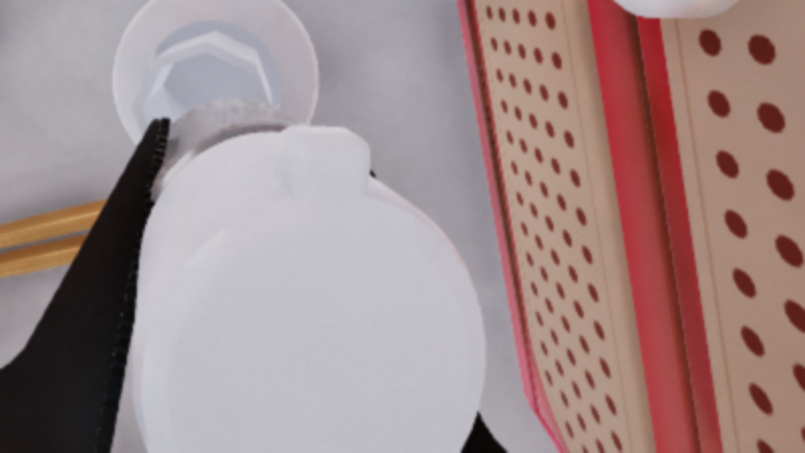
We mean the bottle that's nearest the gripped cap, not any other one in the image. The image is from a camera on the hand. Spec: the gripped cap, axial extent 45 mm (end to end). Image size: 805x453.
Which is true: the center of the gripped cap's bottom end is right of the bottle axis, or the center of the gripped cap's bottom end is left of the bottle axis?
right

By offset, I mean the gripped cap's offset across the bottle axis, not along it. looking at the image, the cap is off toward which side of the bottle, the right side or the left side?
the right side

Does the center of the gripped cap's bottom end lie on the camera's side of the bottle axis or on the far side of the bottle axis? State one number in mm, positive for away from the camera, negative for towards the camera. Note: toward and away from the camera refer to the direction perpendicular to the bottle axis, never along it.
+8.1

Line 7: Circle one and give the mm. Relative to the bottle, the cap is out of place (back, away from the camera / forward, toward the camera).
Back, away from the camera, 8.1 mm

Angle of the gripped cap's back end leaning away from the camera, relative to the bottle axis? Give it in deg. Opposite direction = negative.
-6

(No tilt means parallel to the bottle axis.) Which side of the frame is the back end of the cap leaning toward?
Right

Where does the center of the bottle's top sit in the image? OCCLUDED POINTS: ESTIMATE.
[203, 112]

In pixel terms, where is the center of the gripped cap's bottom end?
[234, 189]

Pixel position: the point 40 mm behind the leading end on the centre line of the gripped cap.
[305, 336]

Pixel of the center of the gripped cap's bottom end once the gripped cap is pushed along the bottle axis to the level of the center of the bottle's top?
[235, 177]

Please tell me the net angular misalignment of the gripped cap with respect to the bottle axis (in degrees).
10 deg
